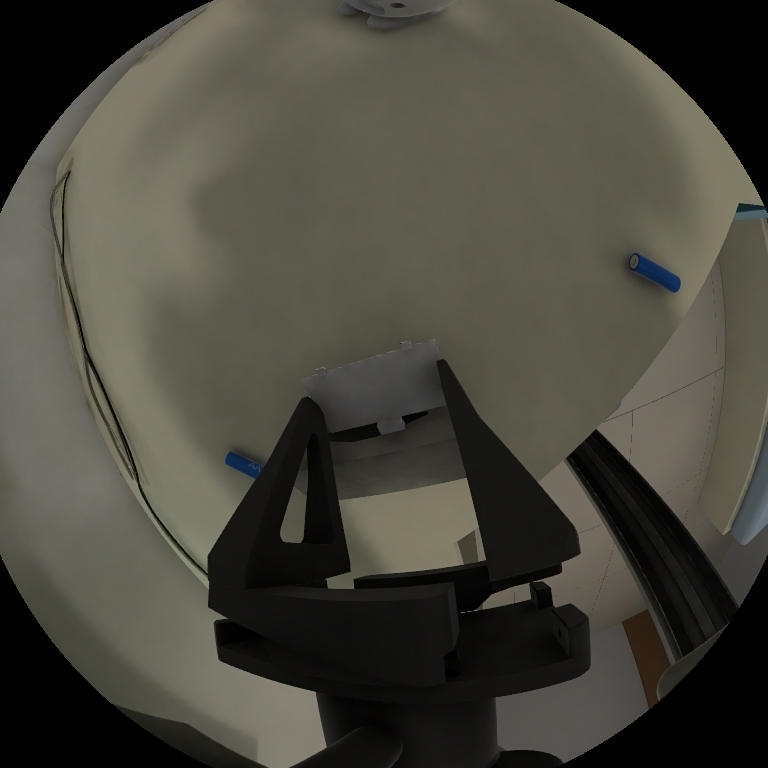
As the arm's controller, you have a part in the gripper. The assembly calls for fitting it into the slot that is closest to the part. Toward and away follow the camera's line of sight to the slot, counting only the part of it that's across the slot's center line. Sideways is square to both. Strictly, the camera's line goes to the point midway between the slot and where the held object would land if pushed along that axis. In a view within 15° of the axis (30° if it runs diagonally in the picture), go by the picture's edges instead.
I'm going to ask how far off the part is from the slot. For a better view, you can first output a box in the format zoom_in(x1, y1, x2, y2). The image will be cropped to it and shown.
zoom_in(310, 170, 660, 520)
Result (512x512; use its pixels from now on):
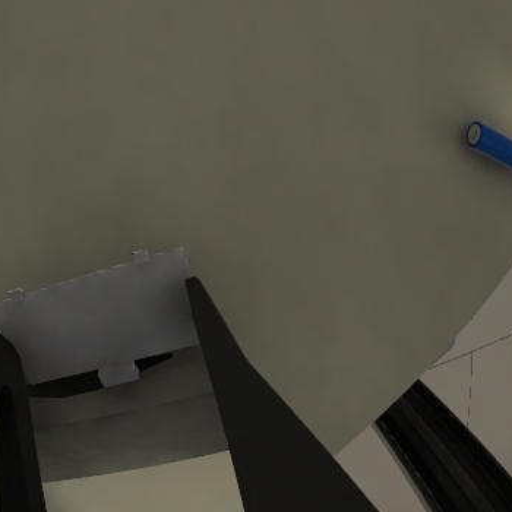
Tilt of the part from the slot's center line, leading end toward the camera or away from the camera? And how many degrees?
toward, 9°
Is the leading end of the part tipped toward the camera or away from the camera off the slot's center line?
toward
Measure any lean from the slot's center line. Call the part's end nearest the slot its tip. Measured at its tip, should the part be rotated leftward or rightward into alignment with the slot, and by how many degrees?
Rightward, 4°
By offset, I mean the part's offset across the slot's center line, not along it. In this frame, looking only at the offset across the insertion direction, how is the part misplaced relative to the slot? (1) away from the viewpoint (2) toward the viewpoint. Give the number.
2
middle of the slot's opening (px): [81, 381]
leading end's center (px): [121, 378]
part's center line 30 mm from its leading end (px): [85, 298]
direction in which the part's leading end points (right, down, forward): [0.34, 0.80, 0.49]
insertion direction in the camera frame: [0.35, 0.70, 0.63]
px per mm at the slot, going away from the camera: 2.1
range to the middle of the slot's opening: 14.3 cm
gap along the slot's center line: 4.4 mm
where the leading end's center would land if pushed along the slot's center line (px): [126, 386]
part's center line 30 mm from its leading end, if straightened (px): [84, 310]
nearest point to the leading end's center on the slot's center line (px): [75, 373]
